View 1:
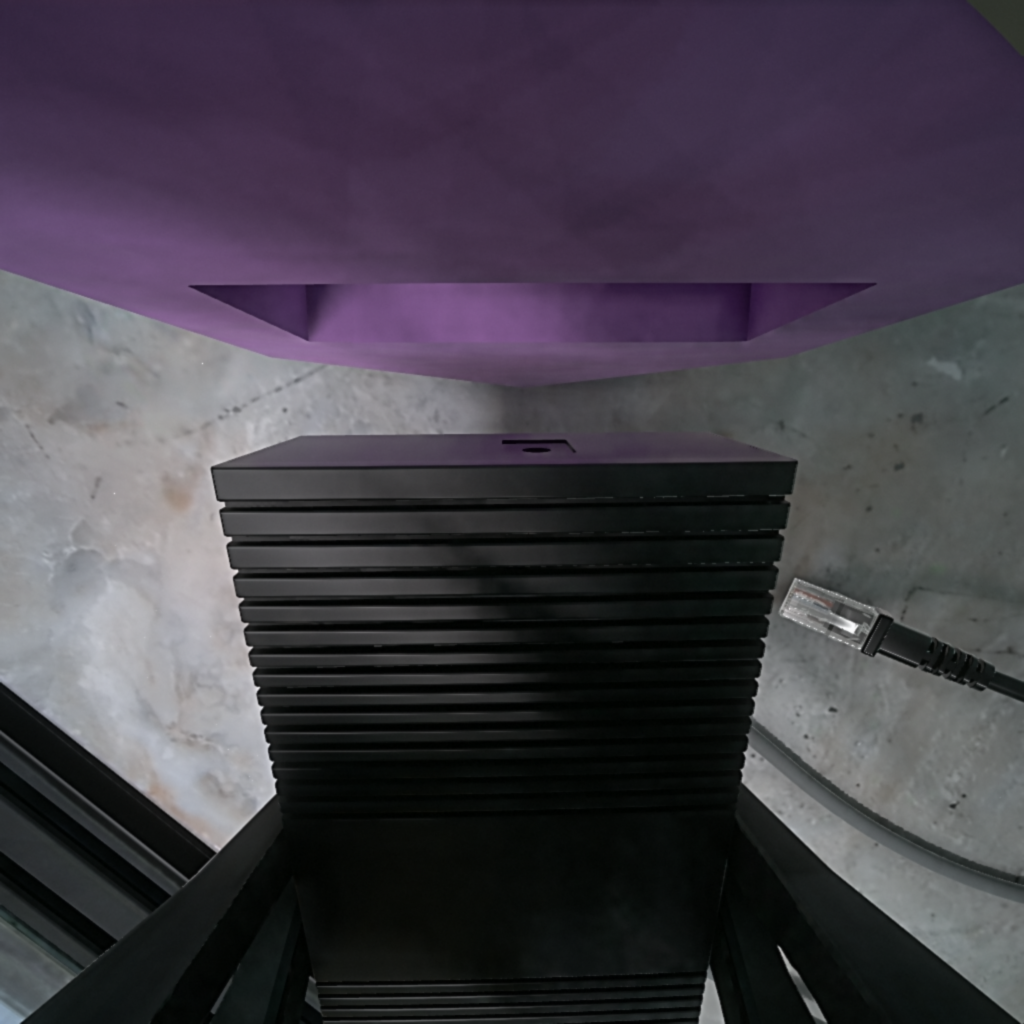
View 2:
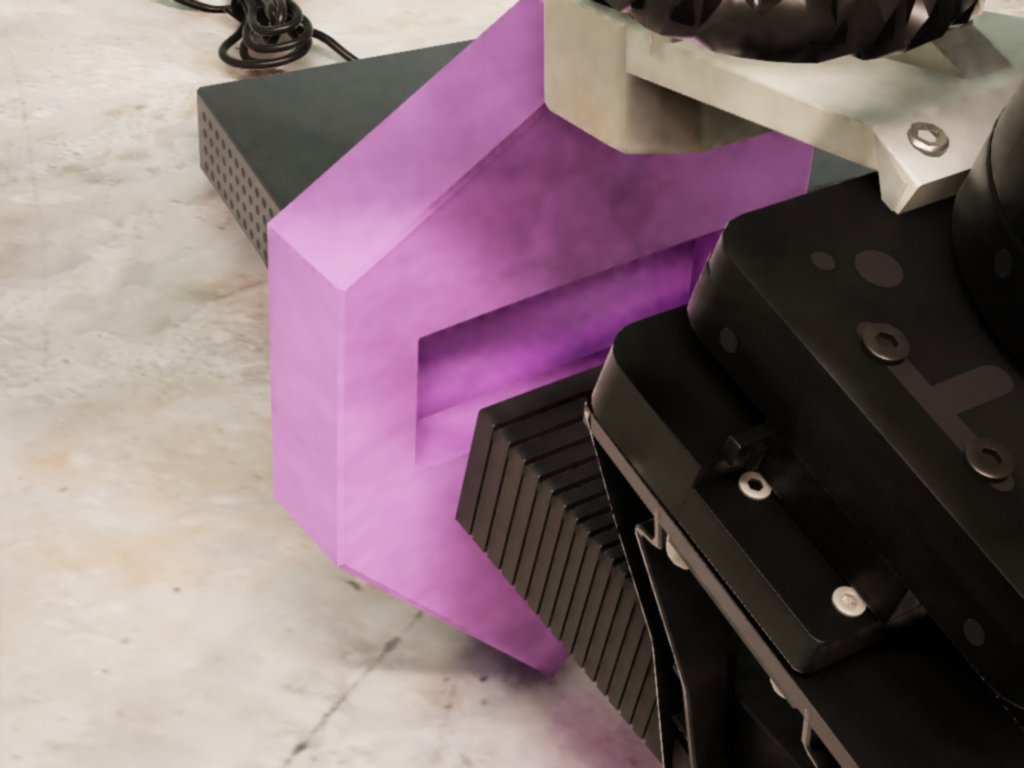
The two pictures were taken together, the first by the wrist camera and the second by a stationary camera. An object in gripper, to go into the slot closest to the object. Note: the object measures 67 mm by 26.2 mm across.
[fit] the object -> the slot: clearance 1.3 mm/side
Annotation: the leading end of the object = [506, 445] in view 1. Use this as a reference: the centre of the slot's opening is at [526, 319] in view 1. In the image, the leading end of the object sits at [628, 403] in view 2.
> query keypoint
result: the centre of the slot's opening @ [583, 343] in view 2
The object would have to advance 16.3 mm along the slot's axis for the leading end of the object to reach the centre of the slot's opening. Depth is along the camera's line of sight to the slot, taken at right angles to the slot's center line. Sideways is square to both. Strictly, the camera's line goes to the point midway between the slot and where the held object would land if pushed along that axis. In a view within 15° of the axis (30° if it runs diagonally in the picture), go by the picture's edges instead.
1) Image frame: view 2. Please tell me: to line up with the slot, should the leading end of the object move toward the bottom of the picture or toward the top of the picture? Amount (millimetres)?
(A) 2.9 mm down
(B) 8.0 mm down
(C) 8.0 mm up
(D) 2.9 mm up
D
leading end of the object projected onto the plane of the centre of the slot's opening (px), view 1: [506, 322]
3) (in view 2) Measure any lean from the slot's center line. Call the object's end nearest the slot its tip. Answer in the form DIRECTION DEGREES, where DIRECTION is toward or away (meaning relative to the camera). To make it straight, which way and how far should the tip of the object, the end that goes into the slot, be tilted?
away 7
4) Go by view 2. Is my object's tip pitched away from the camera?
No.
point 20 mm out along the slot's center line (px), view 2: [654, 403]
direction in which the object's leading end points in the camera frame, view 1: [-0.01, -0.95, -0.30]
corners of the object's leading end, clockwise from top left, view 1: [206, 467], [301, 435], [707, 431], [801, 460]
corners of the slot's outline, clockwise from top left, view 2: [418, 336], [745, 219], [727, 350], [414, 474]
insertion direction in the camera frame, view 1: [0.00, -0.99, -0.15]
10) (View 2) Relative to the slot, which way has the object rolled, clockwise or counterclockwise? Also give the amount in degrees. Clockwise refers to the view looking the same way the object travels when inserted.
2° clockwise
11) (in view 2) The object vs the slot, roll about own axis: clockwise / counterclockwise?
clockwise
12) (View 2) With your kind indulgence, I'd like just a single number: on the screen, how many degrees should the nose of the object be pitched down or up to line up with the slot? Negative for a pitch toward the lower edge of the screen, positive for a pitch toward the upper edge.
-5°
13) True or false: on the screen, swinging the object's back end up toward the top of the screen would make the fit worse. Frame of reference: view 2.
False
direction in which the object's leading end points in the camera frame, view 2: [-0.57, -0.62, 0.54]
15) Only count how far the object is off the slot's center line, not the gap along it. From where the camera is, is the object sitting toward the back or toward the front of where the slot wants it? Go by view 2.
front
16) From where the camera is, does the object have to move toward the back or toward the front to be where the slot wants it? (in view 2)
back
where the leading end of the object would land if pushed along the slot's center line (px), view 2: [571, 355]
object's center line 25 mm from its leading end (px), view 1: [508, 606]
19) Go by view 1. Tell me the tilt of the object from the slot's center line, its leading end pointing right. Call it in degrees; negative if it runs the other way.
-1
